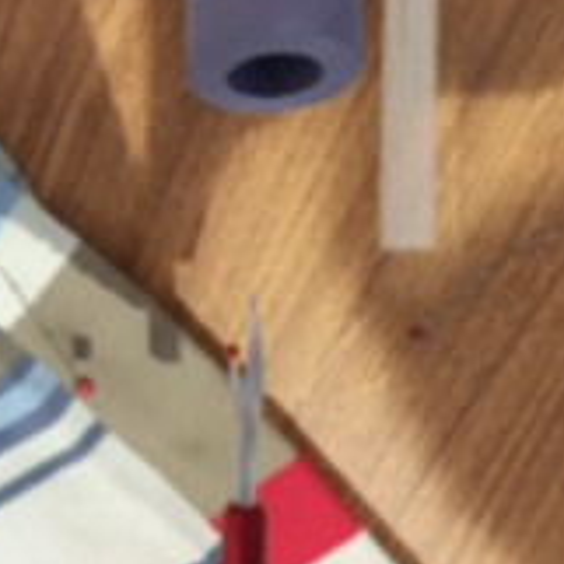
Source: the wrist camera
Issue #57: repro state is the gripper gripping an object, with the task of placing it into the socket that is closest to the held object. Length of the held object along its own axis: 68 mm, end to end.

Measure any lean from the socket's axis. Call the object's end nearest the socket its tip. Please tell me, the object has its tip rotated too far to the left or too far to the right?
Too far to the right.
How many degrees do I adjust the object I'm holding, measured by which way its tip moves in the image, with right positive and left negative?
-3°
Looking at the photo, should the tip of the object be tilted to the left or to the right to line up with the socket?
To the left.
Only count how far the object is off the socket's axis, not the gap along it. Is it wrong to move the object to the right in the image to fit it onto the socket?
No
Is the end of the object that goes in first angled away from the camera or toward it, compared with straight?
toward
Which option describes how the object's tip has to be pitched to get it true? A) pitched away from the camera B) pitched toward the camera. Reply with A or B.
A
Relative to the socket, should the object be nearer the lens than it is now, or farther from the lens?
Nearer
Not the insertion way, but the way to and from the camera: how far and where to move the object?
2 mm closer to the camera
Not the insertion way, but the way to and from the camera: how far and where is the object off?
2 mm too far from the camera
